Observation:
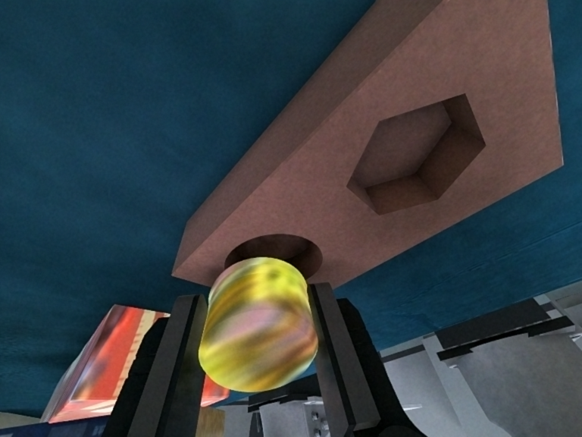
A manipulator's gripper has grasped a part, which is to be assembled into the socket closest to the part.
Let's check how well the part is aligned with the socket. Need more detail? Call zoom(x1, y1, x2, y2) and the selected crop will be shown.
zoom(140, 190, 340, 390)
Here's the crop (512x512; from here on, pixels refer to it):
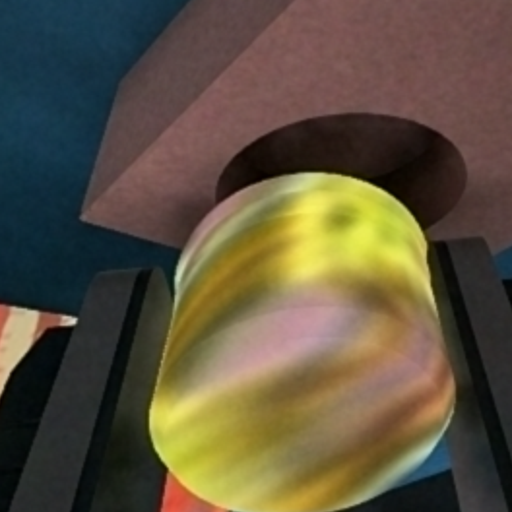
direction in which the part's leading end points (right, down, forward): [-0.13, -0.41, 0.90]
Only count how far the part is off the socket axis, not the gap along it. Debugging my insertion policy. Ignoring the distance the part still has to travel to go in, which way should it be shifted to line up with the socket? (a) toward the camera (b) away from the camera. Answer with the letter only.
a
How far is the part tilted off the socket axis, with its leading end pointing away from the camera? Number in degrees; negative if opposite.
20
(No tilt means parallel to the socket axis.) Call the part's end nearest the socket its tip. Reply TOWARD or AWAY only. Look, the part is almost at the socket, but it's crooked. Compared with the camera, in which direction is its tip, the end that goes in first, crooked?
AWAY
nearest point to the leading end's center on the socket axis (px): [346, 250]
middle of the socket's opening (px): [343, 195]
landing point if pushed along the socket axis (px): [304, 217]
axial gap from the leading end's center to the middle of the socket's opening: 0.009 m
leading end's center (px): [305, 272]
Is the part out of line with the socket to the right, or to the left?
left
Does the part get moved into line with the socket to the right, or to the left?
right
